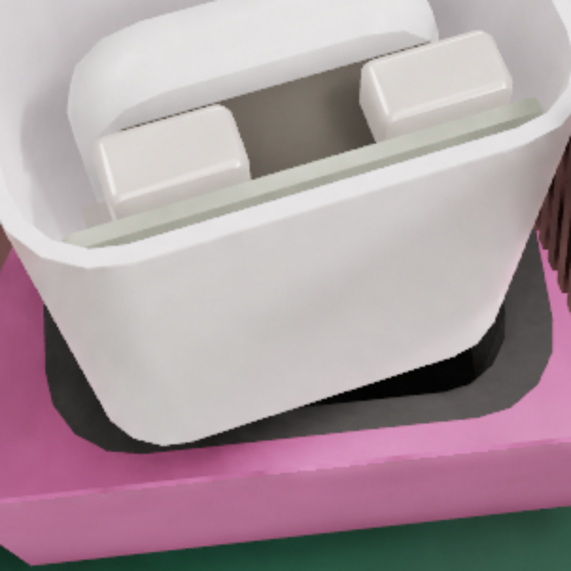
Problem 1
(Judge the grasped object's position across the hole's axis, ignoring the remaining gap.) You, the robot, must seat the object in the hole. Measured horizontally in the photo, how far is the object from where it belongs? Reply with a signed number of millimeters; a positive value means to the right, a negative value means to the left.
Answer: -1.2 mm
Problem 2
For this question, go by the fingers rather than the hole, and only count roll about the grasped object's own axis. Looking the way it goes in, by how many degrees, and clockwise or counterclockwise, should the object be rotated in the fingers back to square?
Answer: It should be rotated 18° clockwise back to square.
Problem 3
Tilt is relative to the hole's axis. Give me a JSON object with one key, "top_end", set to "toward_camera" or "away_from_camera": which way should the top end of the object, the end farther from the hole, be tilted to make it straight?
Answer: {"top_end": "toward_camera"}
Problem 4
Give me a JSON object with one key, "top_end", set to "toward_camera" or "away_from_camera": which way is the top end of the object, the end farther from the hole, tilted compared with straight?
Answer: {"top_end": "away_from_camera"}
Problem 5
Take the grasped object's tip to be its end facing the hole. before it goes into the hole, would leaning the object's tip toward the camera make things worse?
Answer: yes
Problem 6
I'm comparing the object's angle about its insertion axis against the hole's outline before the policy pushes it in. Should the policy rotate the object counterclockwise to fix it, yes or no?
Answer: No.
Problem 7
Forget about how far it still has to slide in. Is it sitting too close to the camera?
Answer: Yes
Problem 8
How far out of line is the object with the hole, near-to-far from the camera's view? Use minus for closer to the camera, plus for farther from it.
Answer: -3.4 mm
